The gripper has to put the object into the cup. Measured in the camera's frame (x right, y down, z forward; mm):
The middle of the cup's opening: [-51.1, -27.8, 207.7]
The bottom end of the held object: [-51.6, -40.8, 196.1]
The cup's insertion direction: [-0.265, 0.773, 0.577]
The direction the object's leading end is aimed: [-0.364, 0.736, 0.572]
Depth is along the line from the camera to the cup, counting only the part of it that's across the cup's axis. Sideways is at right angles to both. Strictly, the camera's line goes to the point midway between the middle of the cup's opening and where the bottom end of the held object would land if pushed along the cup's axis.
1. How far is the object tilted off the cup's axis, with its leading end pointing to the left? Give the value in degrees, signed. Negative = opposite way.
5.8
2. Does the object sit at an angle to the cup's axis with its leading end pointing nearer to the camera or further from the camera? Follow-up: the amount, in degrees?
1.8° further
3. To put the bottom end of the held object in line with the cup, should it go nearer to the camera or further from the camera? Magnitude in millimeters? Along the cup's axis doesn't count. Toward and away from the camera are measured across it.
0.9 mm further
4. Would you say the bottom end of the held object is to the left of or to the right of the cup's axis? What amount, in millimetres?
5.3 mm left
